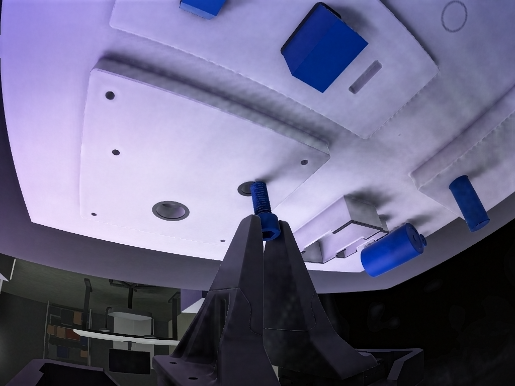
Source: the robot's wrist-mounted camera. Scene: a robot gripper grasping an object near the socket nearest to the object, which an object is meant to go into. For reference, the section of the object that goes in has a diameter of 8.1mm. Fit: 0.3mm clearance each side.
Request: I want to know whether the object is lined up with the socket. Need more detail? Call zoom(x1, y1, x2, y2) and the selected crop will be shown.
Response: zoom(210, 160, 310, 260)
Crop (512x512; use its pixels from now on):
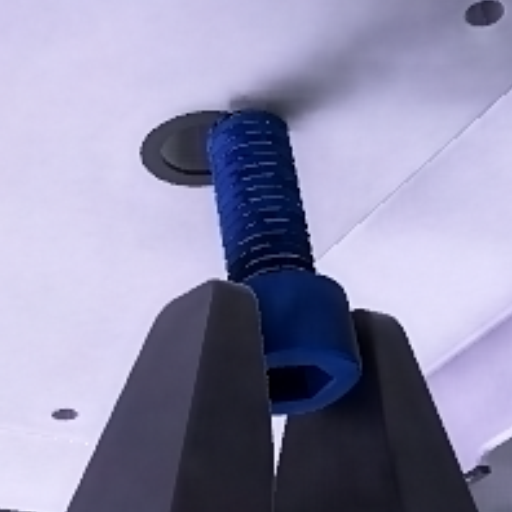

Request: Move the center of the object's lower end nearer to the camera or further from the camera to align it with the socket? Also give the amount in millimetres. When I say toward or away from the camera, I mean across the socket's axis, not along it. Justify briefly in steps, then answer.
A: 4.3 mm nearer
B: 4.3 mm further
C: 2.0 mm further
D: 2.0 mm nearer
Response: Leading end at (246, 132), socket at (204, 150)
Gap along the axis ≈ 1.6 mm
Pushed straight in, it lands at (245, 119)
Its miss has a component of 25.4 px nearer to the camera
Scale that way ≈ 5.92 px/mm
Offset = 25.4 / 5.92 = 4.3 mm
Answer: B

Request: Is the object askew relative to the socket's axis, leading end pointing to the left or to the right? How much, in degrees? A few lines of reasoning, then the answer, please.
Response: Leading end at (246, 132)
20 mm back along its center line: (277, 304)
If it were straight, that would be at (270, 308)
The difference has a component of 6.9 px to the right
At about 11.1 px/mm, that's 6.9 / 11.1 = 0.6 mm
Its back end leans asin(0.6 / 20) = 2° that way, so its leading end points to the left
Answer: Left, 2°

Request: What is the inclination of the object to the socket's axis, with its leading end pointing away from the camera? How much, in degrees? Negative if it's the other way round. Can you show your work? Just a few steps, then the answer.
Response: If it were straight, the object would be seen about 53° from end-on
It's seen about 52° from end-on
Its back end leans 53 - 52 = 1° nearer to the camera, so its leading end points further from the camera
Answer: 1

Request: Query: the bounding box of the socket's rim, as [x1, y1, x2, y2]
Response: [160, 124, 247, 175]

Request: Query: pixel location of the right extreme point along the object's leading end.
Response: (288, 126)

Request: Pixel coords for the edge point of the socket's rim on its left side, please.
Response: (160, 155)

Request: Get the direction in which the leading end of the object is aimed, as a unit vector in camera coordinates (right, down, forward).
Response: [-0.13, -0.79, 0.60]
